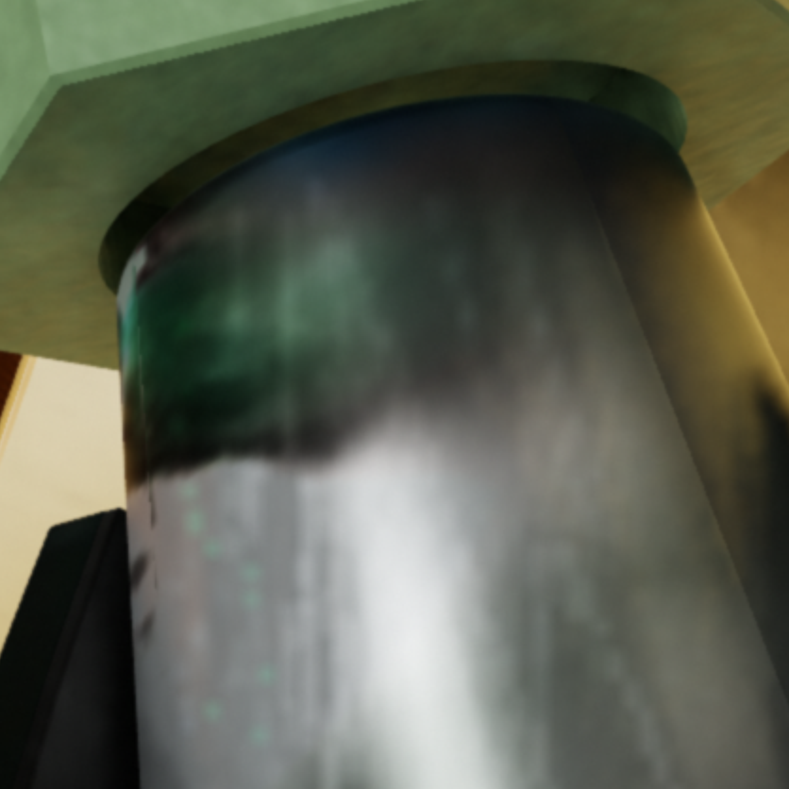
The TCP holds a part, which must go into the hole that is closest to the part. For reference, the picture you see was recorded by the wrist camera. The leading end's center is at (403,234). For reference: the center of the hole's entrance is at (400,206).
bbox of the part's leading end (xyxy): [117, 82, 675, 358]
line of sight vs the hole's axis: 69°
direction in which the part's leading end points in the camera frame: [-0.25, -0.84, 0.49]
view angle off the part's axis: 65°
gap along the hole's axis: 2.9 mm
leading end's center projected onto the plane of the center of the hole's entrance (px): (396,206)
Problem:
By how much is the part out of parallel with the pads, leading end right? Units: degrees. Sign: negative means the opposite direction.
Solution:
-3
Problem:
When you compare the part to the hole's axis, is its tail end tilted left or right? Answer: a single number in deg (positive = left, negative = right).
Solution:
1
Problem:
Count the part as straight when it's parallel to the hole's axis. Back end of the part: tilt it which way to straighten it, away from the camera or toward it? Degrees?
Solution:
Away from the camera, 5°
